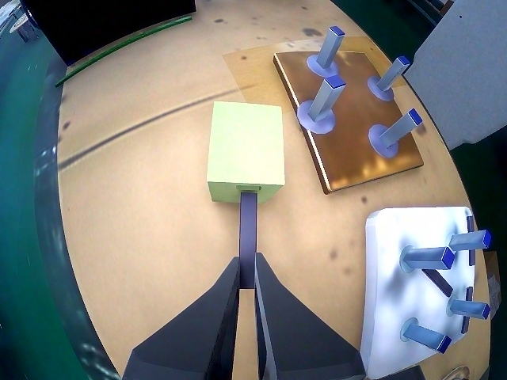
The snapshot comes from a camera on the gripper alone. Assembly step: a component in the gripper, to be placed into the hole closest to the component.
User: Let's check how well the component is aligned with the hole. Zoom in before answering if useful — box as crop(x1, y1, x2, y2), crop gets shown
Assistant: crop(200, 170, 300, 270)
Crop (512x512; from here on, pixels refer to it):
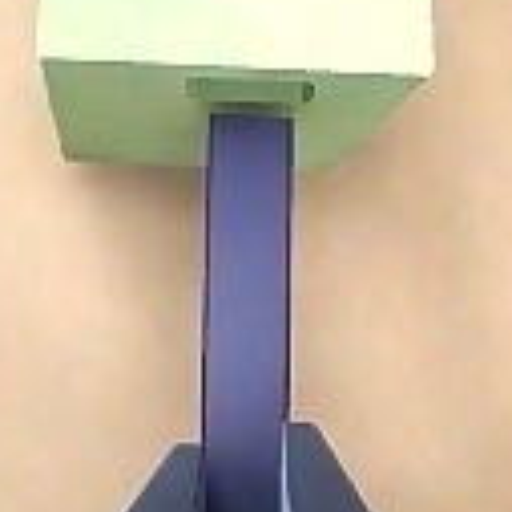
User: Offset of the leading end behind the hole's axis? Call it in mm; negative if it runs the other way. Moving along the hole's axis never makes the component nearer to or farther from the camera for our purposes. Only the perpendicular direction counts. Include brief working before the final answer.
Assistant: Leading end at (252, 114), hole at (250, 91)
Gap along the axis ≈ 1.2 mm
Pushed straight in, it lands at (252, 103)
Its miss has a component of 12.7 px away from the viewer
Scale that way ≈ 2.36 px/mm
Offset = 12.7 / 2.36 = 5.4 mm
Answer: 5.4
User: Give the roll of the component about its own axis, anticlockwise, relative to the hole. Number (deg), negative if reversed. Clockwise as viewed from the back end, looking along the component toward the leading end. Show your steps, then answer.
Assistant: Across its leading end, its midline runs from (208, 112) to (295, 117)
Matched to the hole, that would run from (208, 112) to (295, 117)
So it's rolled about 0°
Answer: 0
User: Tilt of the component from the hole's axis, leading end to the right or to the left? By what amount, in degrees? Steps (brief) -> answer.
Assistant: Leading end at (252, 114)
30 mm back along its center line: (245, 397)
If it were straight, that would be at (248, 397)
The difference has a component of 2.8 px to the left
At about 9.63 px/mm, that's 2.8 / 9.63 = 0.3 mm
Its back end leans asin(0.3 / 30) = 1° that way, so its leading end points to the right
Answer: right, 1°
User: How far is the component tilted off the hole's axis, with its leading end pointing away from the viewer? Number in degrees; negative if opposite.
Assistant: 0
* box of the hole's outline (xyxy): [185, 77, 314, 103]
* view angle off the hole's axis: 75°
